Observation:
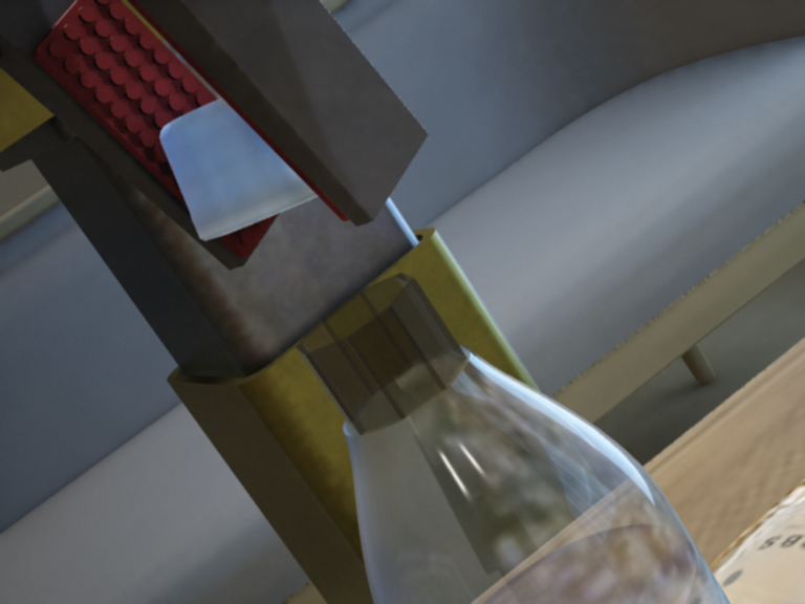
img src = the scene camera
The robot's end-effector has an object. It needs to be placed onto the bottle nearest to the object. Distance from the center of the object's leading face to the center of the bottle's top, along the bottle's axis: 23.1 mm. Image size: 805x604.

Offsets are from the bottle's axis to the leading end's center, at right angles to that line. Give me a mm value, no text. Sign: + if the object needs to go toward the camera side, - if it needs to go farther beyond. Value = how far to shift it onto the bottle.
4
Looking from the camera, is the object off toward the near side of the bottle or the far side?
Far side
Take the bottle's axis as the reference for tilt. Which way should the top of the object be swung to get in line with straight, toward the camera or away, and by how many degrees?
Toward the camera, 7.9°
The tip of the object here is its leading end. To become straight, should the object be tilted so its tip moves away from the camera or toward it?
It should be tilted so its tip moves away from the camera.
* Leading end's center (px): (281, 210)
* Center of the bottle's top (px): (354, 313)
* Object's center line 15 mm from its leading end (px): (249, 135)
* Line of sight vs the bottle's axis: 76.2 degrees
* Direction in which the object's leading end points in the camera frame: [0.38, 0.92, 0.11]
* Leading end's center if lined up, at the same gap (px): (286, 211)
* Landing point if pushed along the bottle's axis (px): (348, 310)
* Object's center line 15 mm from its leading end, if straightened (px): (236, 143)
